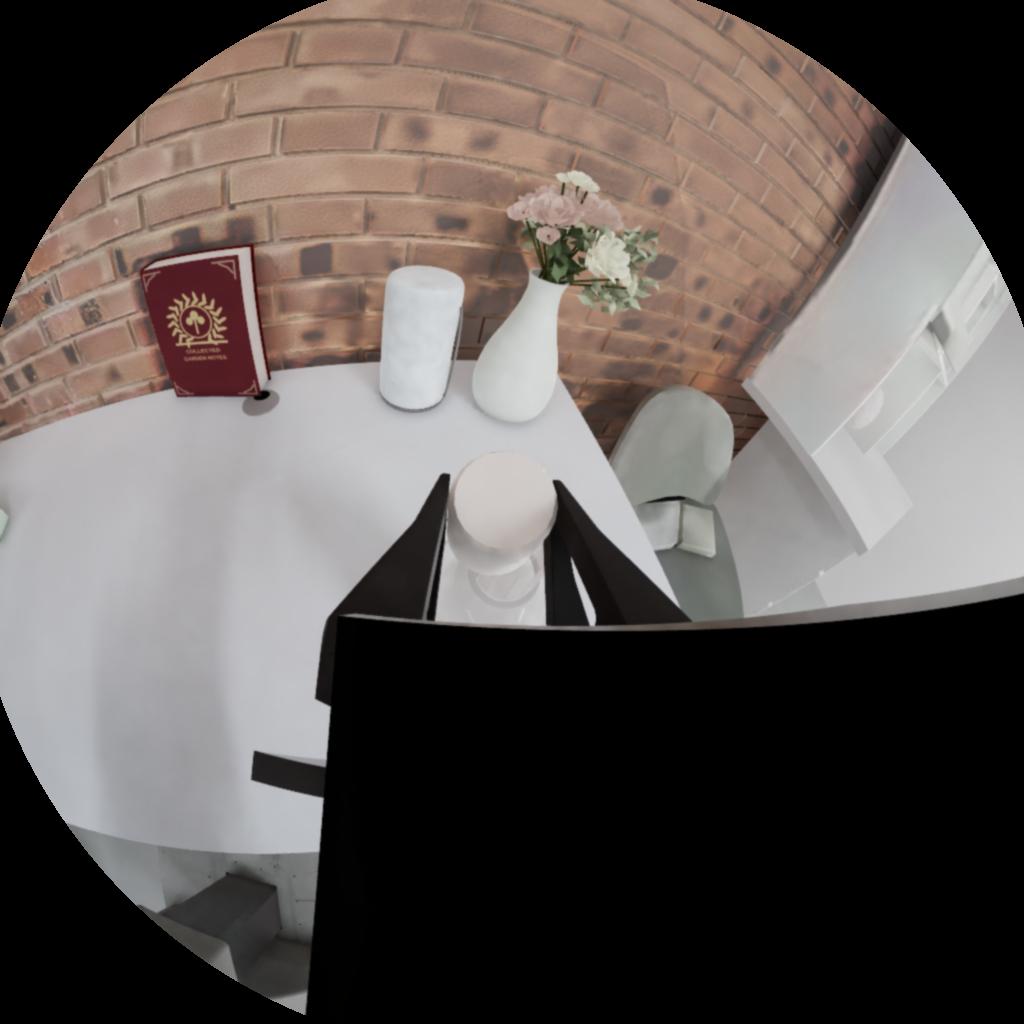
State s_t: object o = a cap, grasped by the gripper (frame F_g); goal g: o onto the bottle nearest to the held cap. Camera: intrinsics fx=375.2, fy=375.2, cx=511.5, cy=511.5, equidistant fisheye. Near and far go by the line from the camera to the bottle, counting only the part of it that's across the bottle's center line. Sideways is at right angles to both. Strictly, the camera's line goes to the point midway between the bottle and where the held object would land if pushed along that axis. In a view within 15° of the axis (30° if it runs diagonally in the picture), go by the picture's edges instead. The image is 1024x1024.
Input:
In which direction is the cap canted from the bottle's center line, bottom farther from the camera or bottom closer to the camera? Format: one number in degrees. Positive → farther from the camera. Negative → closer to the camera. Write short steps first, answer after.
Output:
If it were straight, the cap would be seen about 34° from end-on
It's seen about 20° from end-on
Its back end leans 34 - 20 = 14° closer to the camera, so its bottom points farther from the camera
Final answer: 14
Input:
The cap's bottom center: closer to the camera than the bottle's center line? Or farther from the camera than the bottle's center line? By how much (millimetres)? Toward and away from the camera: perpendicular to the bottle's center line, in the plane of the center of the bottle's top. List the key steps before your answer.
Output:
Bottom at (493, 527), bottle at (520, 545)
Gap along the axis ≈ 16.2 mm
Pushed straight on, it lands at (485, 547)
Its miss has a component of 17.6 px closer to the camera
Scale that way ≈ 1.97 px/mm
Offset = 17.6 / 1.97 = 8.9 mm
Final answer: 8.9 mm closer
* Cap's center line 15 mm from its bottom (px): (499, 514)
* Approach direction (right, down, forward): [-0.26, 0.55, 0.79]
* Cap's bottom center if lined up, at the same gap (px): (531, 525)
